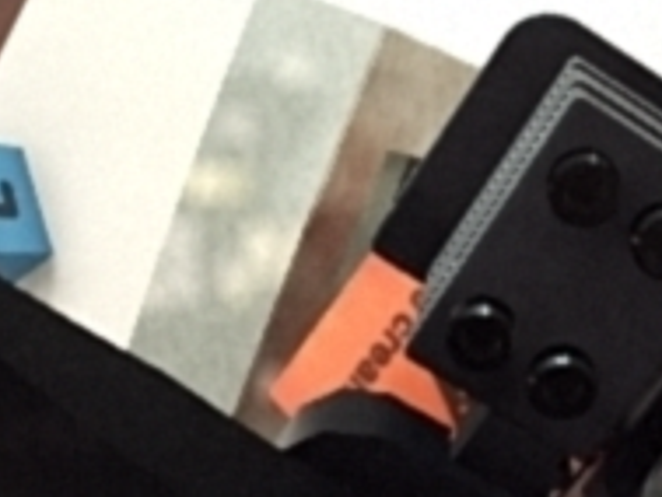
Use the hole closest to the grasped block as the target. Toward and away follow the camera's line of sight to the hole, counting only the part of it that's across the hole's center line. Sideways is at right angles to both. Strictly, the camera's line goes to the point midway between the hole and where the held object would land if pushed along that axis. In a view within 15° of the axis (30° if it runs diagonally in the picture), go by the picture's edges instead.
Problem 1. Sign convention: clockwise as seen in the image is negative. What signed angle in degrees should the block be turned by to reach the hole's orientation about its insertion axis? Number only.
4.6

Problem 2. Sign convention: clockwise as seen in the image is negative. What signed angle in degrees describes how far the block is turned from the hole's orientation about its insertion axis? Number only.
-4.6

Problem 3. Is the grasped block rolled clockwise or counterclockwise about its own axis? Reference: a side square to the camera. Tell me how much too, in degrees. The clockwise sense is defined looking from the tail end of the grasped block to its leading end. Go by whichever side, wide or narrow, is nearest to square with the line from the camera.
counterclockwise, 15.2°

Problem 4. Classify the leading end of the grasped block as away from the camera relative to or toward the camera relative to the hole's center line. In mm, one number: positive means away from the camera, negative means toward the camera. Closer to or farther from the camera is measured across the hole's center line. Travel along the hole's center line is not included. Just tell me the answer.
-21.1

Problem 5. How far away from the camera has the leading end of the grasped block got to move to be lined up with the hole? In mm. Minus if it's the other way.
21.1

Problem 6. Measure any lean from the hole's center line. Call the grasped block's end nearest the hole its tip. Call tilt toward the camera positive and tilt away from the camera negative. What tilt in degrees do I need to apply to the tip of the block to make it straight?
+1.9°

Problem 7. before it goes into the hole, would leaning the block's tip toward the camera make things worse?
no

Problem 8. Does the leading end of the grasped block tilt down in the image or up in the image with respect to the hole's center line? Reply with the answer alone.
up

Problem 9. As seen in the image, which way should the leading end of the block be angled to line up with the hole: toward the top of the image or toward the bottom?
bottom
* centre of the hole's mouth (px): (402, 273)
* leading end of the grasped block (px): (421, 294)
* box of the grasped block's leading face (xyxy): [266, 159, 550, 395]
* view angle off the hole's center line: 64.4°
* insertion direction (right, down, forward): [-0.82, -0.35, 0.46]
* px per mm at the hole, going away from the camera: 2.1
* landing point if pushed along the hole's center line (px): (355, 259)
